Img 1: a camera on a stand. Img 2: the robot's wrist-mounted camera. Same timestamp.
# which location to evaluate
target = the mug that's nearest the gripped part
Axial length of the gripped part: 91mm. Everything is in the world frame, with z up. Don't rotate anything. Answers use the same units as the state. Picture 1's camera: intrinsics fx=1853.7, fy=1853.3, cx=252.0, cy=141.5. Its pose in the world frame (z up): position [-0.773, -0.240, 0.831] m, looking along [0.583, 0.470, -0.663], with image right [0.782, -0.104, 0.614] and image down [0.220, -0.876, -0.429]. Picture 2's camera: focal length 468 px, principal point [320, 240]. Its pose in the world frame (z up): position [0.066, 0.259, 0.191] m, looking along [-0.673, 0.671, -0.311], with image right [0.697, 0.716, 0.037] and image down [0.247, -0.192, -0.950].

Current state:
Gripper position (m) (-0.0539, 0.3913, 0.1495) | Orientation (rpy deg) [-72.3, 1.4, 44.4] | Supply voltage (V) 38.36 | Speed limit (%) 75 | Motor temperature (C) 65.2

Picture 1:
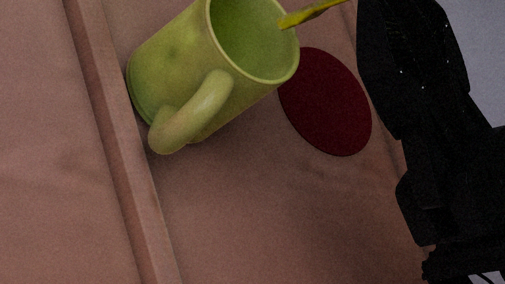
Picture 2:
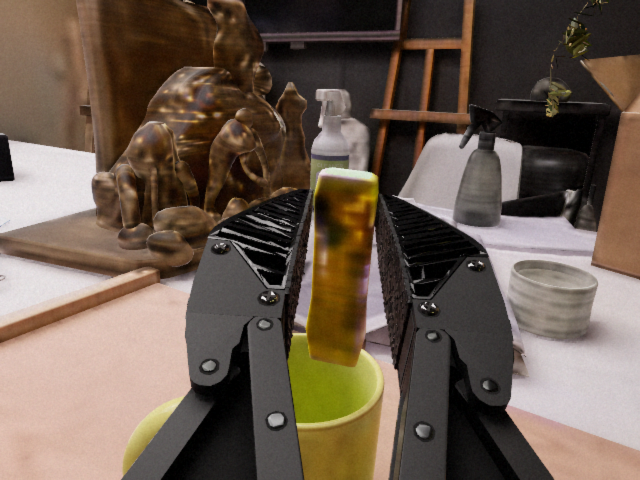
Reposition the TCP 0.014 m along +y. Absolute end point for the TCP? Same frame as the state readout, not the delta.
(-0.0539, 0.4053, 0.1495)
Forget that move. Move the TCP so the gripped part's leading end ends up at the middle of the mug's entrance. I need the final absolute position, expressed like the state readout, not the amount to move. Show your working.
Now at (-0.0539, 0.3913, 0.1495)
Move by (-0.0160, -0.0035, -0.0137)
x: -0.0539 - 0.0160 = -0.0699
y: 0.3913 - 0.0035 = 0.3878
z: 0.1495 - 0.0137 = 0.1358
Answer: (-0.0699, 0.3878, 0.1358)
